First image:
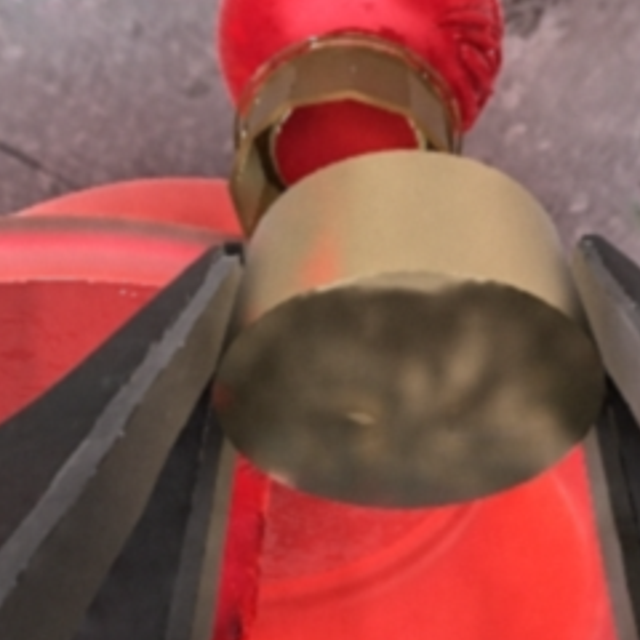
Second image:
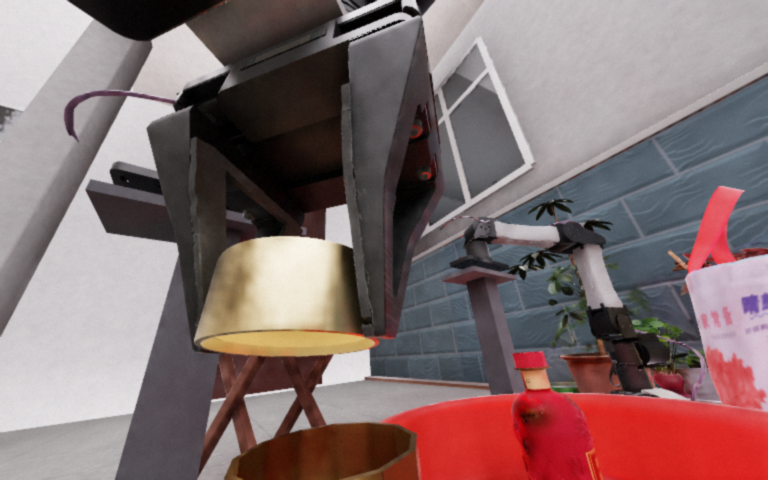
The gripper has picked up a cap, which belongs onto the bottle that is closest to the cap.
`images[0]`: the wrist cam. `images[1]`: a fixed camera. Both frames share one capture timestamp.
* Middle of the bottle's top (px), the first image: x=344, y=194
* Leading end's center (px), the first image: x=405, y=273
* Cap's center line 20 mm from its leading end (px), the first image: x=409, y=394
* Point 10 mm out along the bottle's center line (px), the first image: x=340, y=228
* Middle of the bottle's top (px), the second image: x=329, y=445
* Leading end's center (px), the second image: x=295, y=347
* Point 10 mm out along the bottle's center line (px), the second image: x=329, y=395
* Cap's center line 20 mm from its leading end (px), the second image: x=304, y=280
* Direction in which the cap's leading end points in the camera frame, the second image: [0.05, 0.86, -0.51]
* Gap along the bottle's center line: 22.0 mm
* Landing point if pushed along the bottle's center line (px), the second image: x=289, y=445
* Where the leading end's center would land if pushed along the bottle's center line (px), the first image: x=402, y=191

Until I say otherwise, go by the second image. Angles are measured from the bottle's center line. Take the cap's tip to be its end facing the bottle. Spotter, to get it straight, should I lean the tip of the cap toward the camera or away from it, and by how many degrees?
Away from the camera, 6°

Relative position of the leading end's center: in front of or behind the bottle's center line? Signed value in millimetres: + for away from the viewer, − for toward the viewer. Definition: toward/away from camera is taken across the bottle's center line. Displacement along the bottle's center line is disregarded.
5.3

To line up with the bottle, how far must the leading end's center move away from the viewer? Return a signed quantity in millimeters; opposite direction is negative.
-5.3

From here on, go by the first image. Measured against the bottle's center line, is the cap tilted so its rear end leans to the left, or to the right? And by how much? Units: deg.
0°
